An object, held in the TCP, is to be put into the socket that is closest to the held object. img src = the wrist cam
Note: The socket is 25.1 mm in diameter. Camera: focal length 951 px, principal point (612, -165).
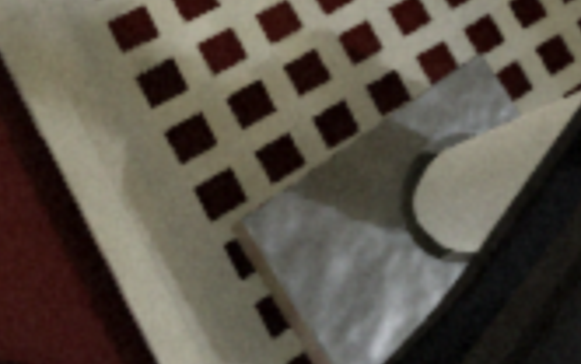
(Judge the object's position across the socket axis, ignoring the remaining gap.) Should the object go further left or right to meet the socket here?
right
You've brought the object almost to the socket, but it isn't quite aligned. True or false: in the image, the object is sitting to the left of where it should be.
True
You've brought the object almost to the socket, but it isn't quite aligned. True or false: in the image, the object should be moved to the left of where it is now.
False
